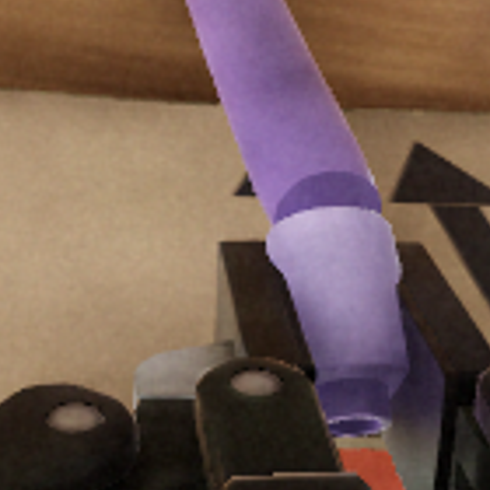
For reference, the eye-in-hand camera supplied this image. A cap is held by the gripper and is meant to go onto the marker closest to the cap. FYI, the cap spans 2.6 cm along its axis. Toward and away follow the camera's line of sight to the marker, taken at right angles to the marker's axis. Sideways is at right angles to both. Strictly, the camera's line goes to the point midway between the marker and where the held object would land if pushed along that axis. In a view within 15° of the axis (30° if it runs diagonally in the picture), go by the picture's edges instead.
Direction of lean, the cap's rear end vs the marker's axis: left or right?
left
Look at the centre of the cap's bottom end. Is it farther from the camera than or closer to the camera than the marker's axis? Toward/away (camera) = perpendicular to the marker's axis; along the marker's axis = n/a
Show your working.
Leading end at [327, 231], marker at [327, 215]
Gap along the axis ≈ 15.3 mm
Pushed straight on, it lands at [302, 167]
Its miss has a component of 54.2 px closer to the camera
Scale that way ≈ 5.66 px/mm
Offset = 54.2 / 5.66 = 9.6 mm
Answer: closer
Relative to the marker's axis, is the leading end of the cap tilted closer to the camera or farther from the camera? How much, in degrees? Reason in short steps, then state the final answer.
If it were straight, the cap would be seen about 39° from end-on
It's seen about 65° from end-on
Its rear end leans 65 - 39 = 26° farther from the camera, so its leading end points closer to the camera
Answer: closer, 26 deg
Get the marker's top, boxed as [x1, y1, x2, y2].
[273, 170, 382, 258]
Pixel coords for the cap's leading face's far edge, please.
[343, 254]
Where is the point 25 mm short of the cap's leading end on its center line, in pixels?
[349, 419]
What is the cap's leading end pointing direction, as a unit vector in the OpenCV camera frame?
[0.00, -0.89, 0.46]
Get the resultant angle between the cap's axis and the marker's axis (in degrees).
28 deg
